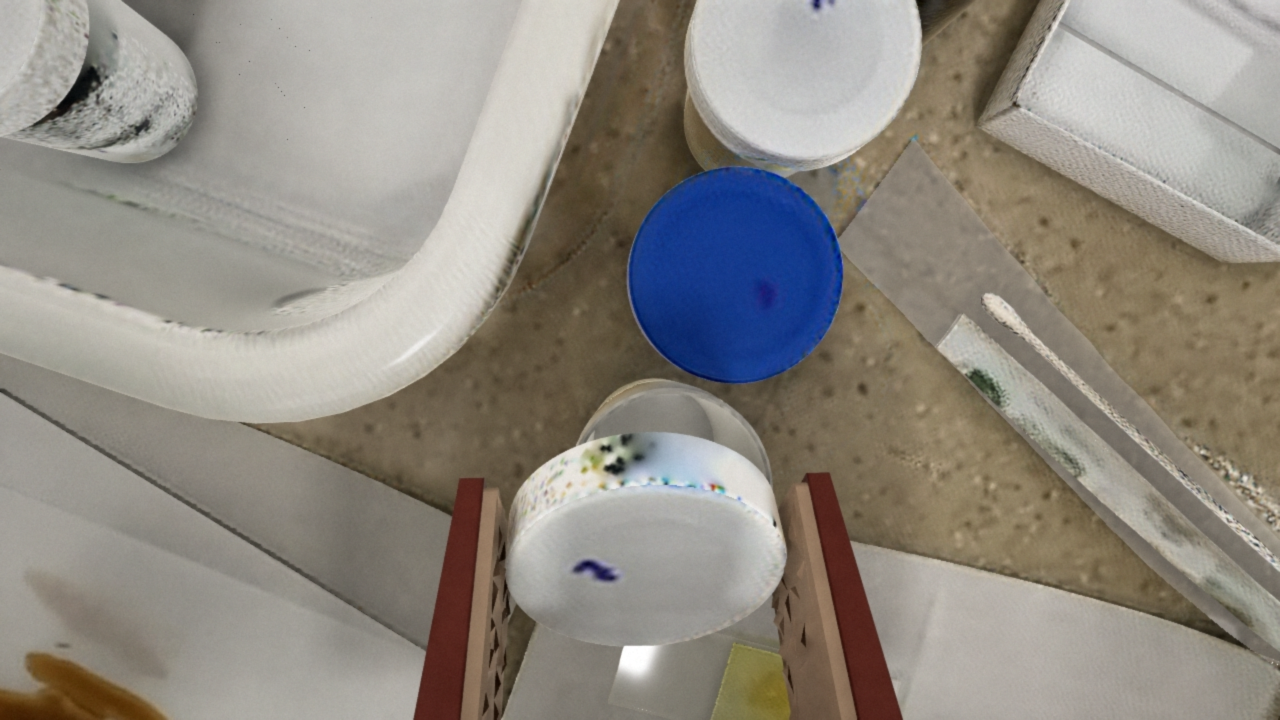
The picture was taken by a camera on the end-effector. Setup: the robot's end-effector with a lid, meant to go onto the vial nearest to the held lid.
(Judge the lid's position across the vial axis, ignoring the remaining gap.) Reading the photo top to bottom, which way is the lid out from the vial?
Toward the bottom

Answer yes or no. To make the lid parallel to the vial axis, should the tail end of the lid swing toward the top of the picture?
Yes

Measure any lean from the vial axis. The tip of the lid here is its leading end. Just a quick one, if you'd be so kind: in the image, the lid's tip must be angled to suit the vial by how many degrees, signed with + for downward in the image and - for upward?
+36°
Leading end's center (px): (643, 523)
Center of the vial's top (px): (670, 491)
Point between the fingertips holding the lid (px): (643, 514)
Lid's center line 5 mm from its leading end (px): (645, 549)
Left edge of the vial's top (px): (566, 492)
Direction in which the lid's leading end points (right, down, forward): [-0.06, -0.64, 0.77]
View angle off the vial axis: 15°
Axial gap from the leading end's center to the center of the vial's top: 17.9 mm
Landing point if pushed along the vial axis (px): (638, 495)
